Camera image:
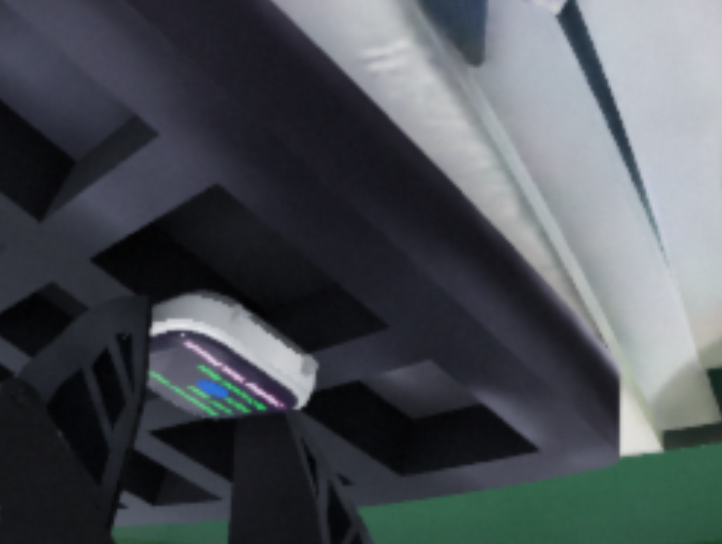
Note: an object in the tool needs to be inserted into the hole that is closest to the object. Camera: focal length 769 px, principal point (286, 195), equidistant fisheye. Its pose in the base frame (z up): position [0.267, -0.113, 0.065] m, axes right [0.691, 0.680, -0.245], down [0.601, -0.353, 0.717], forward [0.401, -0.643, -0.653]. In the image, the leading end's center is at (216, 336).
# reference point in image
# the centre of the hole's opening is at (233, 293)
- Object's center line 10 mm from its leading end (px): (200, 374)
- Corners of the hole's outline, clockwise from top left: (87, 259), (217, 181), (392, 327), (246, 373)
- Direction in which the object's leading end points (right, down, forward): [0.31, -0.75, 0.58]
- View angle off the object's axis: 66°
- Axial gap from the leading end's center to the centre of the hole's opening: 14.8 mm
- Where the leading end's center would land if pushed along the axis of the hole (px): (235, 285)
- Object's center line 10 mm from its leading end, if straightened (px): (203, 373)
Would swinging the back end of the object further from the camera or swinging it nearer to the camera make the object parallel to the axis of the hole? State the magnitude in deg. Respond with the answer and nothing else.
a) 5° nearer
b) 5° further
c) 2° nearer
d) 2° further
a
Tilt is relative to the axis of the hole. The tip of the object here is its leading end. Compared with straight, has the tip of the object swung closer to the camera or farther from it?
closer
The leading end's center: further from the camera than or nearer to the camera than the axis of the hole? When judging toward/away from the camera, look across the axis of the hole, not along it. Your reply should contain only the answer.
Nearer
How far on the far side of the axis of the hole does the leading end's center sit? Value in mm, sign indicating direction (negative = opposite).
-3.5
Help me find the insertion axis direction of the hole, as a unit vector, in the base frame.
[0.00, 0.00, -1.00]
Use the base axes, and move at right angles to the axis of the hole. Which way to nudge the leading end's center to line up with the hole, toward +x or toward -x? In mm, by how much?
+x, 2.0 mm
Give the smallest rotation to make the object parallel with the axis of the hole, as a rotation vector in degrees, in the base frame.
[-6, 0, 0]
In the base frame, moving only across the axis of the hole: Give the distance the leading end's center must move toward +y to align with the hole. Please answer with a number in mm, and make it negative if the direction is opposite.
-2.8
